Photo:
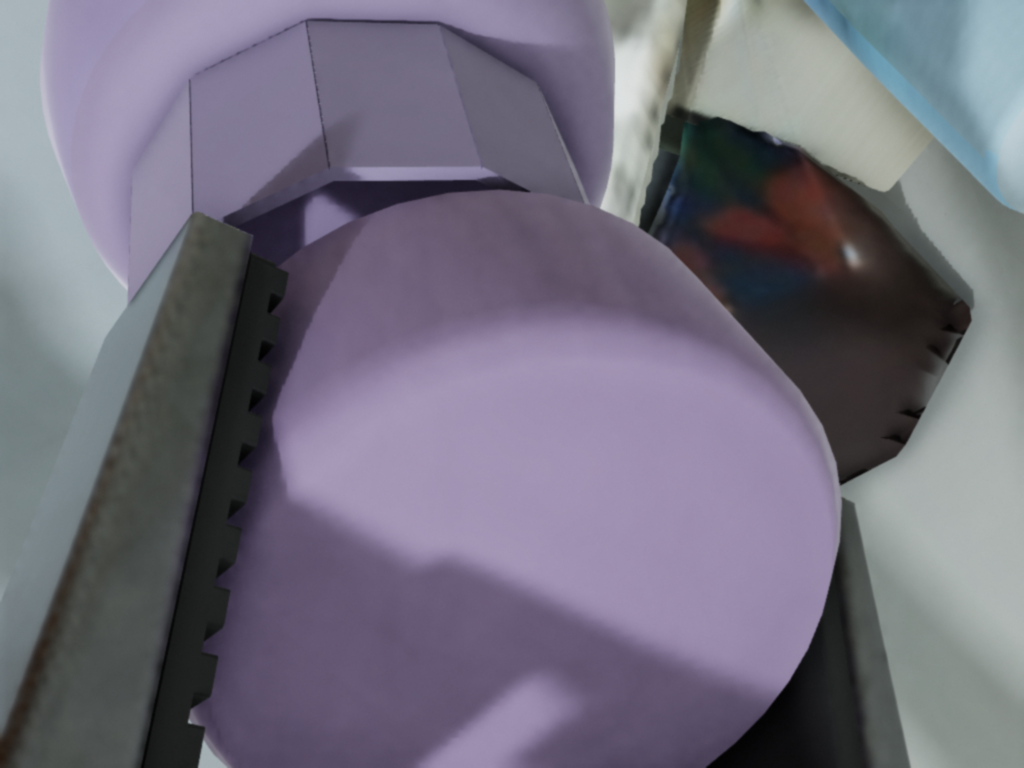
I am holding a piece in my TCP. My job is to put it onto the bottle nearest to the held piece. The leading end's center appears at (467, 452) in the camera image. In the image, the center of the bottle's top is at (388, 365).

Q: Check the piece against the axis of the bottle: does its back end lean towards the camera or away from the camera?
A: Towards
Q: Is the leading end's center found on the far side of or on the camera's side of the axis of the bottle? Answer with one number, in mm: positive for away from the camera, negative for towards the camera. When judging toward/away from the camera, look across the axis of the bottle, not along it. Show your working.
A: Leading end at (467, 452), bottle at (388, 365)
Gap along the axis ≈ 8.6 mm
Pushed straight on, it lands at (452, 388)
Its miss has a component of 35.1 px away from the camera
Scale that way ≈ 6.57 px/mm
Offset = 35.1 / 6.57 = 5.3 mm
Answer: 5.3
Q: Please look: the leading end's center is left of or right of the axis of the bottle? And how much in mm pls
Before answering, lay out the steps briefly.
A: Leading end at (467, 452), bottle at (388, 365)
Gap along the axis ≈ 8.6 mm
Pushed straight on, it lands at (452, 388)
Its miss has a component of 57.7 px right
Scale that way ≈ 9.86 px/mm
Offset = 57.7 / 9.86 = 5.9 mm
Answer: 5.9 mm right
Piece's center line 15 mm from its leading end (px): (503, 548)
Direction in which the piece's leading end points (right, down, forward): [-0.24, -0.50, 0.83]
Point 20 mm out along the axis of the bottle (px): (418, 530)
